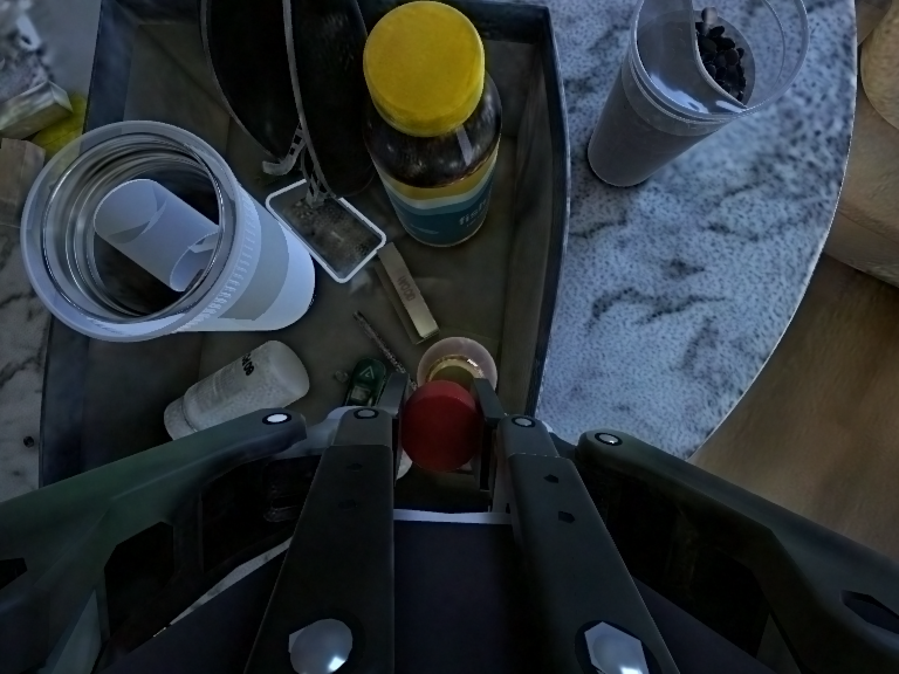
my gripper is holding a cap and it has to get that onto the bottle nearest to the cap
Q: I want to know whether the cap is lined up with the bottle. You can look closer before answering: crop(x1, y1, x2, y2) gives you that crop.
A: crop(370, 360, 510, 500)
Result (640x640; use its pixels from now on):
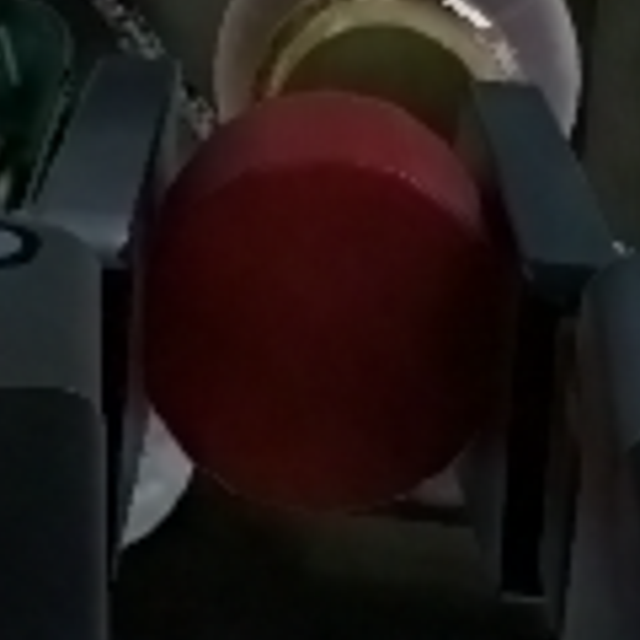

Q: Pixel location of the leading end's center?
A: (323, 248)

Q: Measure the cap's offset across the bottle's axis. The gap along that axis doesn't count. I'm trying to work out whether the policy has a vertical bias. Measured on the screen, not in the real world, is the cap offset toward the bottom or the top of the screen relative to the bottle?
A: Bottom

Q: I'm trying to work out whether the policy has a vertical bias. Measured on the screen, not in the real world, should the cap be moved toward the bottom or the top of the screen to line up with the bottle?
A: Top

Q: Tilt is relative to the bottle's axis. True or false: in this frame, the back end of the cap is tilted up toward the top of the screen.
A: False

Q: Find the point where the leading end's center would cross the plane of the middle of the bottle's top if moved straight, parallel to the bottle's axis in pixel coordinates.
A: (336, 214)

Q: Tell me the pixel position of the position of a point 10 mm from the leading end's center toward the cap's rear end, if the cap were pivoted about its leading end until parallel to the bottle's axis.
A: (313, 272)

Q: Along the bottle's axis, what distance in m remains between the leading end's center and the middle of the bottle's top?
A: Hard to tell when looking along the axis: probably 0.0040 to 0.0190 m. A side view would help.

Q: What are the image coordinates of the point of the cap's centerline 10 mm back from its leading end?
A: (324, 310)

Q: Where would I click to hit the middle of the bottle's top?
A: (380, 133)

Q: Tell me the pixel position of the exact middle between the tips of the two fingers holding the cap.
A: (314, 195)
